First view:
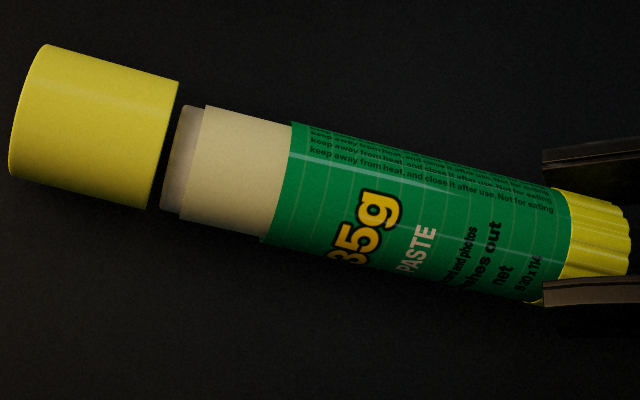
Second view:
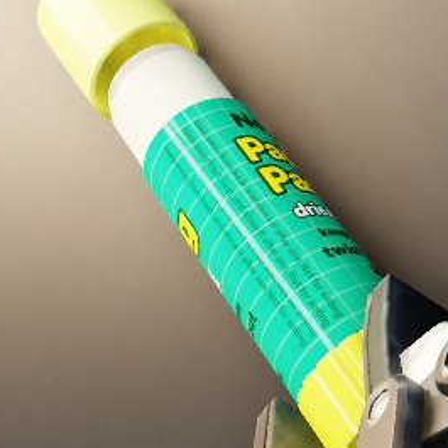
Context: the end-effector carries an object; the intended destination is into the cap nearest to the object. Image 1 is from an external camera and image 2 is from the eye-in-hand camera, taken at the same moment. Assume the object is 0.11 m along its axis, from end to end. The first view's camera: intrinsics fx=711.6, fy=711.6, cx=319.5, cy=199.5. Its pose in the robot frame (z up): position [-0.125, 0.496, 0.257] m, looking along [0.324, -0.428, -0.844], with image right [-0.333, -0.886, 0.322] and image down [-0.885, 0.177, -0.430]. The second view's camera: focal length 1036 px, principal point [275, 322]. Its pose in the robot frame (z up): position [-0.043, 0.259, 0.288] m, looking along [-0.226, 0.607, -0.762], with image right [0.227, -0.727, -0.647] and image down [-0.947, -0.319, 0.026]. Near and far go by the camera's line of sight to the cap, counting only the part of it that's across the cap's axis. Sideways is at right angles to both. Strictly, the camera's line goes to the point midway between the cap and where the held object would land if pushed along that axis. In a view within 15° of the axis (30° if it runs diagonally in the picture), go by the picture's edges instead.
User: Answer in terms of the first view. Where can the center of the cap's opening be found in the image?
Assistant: [162, 146]

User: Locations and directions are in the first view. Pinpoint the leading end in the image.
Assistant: [171, 156]

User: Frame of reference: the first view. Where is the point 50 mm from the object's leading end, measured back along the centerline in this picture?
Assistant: [375, 205]

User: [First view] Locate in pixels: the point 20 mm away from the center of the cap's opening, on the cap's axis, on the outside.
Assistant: [246, 168]

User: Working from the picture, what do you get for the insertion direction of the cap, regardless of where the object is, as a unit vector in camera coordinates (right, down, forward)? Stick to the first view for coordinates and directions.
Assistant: [-0.94, -0.25, -0.23]

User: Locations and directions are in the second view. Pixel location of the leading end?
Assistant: [152, 84]

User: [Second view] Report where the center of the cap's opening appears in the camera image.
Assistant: [145, 73]

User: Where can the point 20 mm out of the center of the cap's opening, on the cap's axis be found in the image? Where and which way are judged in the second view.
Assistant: [186, 125]

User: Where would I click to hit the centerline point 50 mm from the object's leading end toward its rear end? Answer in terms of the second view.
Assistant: [253, 221]

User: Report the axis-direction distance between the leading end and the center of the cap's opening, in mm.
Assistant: 2.5 mm

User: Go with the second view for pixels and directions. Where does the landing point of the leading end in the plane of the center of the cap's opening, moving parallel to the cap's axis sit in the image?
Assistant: [147, 78]

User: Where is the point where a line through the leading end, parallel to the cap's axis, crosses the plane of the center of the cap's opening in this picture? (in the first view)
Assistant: [160, 153]

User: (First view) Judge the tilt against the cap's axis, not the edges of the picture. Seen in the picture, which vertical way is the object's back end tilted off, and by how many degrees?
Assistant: Up, 1.5°

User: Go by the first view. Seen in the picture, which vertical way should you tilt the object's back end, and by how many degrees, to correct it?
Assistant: Down, 1.5°

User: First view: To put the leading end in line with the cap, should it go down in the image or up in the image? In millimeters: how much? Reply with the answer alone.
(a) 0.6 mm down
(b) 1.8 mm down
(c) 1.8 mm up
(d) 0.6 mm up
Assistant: c

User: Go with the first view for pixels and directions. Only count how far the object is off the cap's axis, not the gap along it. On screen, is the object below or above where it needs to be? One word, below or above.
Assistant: below

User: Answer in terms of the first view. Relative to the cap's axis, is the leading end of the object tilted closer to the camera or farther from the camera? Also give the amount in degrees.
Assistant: Farther, 2.7°

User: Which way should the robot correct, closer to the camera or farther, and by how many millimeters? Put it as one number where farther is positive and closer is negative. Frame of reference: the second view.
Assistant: -1.9 mm
